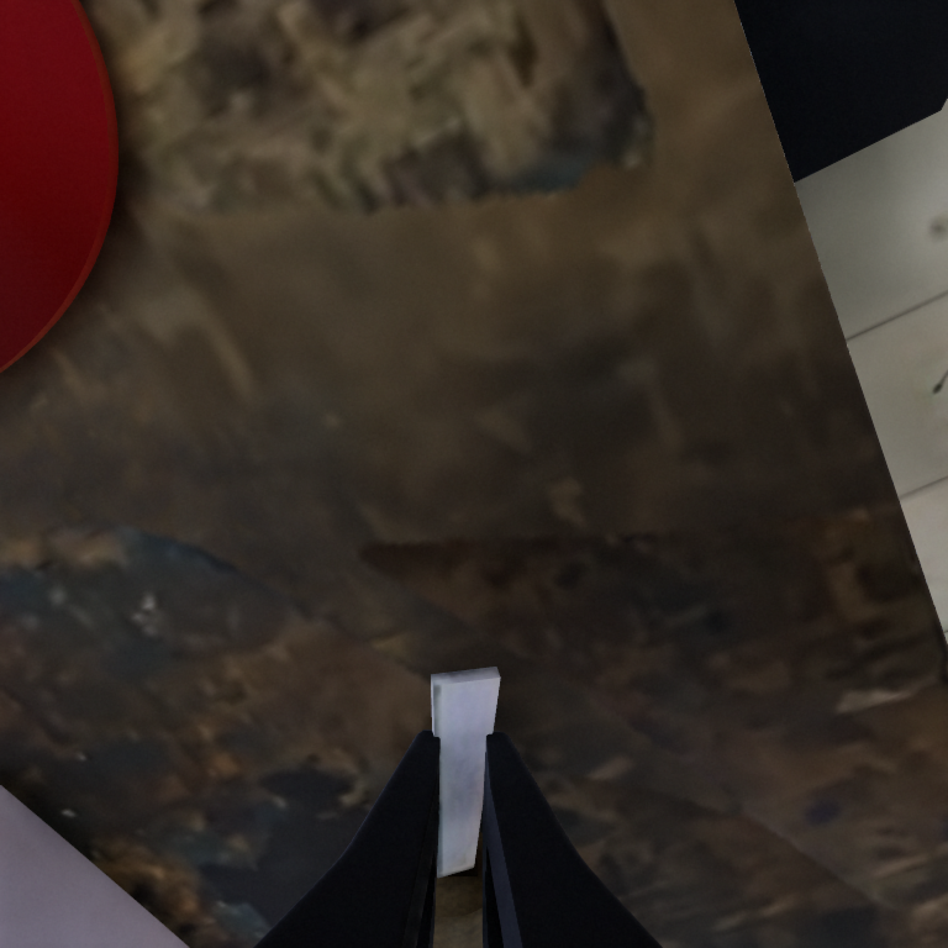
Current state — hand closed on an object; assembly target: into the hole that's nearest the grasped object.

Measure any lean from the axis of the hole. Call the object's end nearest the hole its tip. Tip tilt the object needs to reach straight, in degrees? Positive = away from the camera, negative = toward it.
-1.7°
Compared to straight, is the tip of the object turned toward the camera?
No
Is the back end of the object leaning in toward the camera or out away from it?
toward
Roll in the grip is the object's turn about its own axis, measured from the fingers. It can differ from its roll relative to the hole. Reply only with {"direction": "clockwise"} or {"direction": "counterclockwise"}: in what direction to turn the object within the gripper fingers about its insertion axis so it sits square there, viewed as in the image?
{"direction": "clockwise"}
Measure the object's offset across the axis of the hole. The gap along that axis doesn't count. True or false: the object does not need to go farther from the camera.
False
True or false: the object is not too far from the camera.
True
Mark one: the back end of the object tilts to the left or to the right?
right
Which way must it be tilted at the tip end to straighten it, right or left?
right
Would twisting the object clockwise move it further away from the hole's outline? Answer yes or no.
No
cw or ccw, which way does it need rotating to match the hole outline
cw
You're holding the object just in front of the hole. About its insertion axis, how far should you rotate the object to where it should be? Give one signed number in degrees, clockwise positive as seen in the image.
+11.8°
